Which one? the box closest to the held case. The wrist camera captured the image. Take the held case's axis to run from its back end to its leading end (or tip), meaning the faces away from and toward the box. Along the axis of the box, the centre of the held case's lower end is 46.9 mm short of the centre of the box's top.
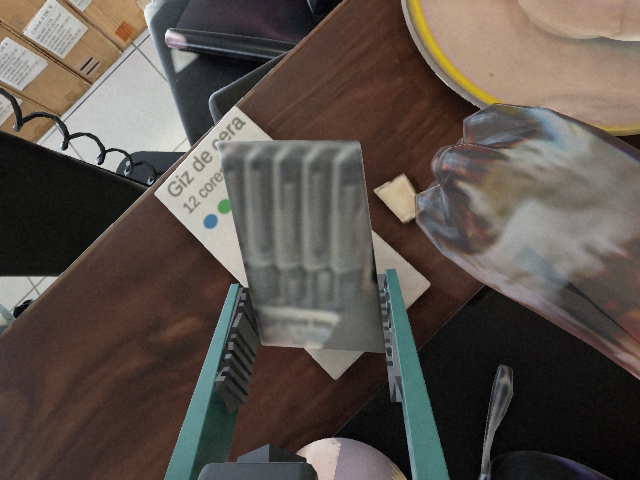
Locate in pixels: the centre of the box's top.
[279, 234]
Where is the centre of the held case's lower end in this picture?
[312, 246]
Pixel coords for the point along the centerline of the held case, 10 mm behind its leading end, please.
[309, 252]
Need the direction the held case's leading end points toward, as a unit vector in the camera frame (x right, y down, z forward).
[0.13, -0.27, 0.95]
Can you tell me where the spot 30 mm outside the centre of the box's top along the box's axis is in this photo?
[263, 227]
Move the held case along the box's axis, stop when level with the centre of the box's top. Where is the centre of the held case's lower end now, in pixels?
[327, 253]
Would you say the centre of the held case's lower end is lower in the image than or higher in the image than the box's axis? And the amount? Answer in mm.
12.5 mm lower
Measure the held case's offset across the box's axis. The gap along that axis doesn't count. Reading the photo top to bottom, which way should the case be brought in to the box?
Toward the top
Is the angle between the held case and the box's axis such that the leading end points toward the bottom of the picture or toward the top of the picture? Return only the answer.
Up
